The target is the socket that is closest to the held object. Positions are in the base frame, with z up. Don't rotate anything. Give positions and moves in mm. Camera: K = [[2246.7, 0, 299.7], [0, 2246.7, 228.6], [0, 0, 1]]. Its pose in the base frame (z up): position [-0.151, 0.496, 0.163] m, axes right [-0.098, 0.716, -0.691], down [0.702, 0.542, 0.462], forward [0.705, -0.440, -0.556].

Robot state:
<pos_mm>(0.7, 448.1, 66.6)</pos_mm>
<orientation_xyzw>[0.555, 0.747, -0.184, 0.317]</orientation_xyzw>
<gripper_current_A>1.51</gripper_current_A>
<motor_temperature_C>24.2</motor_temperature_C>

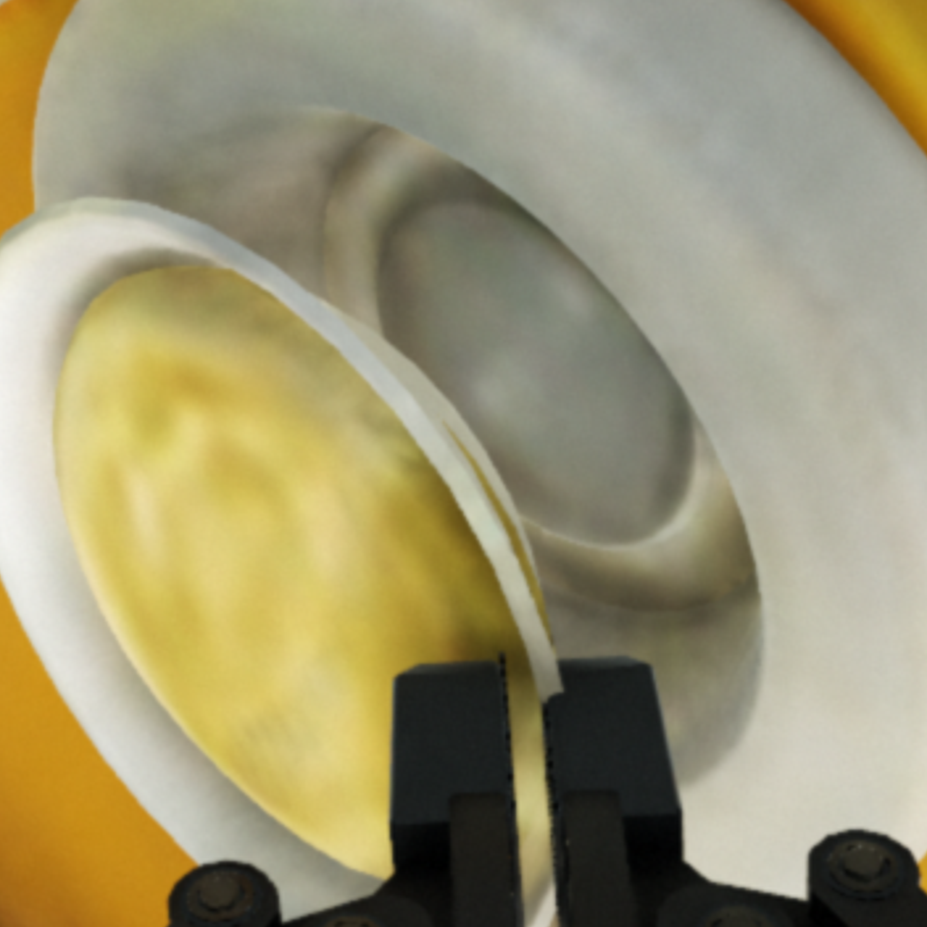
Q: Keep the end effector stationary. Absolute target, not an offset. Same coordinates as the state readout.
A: (0.7, 448.1, 66.6)

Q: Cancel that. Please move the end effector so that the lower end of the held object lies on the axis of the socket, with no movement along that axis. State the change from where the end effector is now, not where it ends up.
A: (-8.4, 4.3, 0.0)
